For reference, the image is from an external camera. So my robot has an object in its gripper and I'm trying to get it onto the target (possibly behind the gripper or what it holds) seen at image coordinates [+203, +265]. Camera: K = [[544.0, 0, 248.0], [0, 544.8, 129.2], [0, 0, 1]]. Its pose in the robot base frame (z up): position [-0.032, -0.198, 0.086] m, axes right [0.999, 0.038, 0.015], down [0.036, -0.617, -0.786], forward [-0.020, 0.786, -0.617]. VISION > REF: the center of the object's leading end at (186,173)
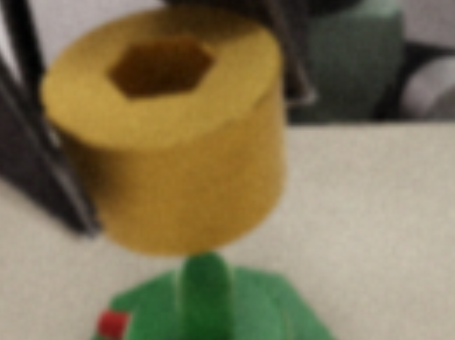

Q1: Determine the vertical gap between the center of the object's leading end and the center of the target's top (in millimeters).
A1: 16.5

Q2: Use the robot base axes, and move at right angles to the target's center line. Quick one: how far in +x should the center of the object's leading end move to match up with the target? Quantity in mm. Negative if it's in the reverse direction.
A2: 1.8

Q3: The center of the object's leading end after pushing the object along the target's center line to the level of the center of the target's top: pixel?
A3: (193,256)

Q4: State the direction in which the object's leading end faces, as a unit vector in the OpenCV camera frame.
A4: [0.09, 0.75, 0.66]

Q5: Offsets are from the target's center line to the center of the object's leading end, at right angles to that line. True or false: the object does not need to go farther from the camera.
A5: True

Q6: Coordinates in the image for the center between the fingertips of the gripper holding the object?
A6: (201,165)

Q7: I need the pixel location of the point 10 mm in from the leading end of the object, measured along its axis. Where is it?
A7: (173,114)

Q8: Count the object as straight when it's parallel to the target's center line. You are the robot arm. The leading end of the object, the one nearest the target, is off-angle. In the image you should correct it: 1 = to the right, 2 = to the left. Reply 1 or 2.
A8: 2

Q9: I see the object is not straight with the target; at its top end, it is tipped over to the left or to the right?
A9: It is tipped to the left.

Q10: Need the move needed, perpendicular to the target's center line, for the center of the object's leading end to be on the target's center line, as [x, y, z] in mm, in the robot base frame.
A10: [1.8, -1.6, 0.0]

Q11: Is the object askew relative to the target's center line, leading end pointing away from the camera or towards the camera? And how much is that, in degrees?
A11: 3 deg away

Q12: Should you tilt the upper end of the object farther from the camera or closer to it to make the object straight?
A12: farther

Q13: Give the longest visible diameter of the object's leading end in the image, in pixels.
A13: 206

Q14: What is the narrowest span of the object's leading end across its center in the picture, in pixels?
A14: 145

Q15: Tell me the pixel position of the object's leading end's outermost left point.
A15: (85,188)
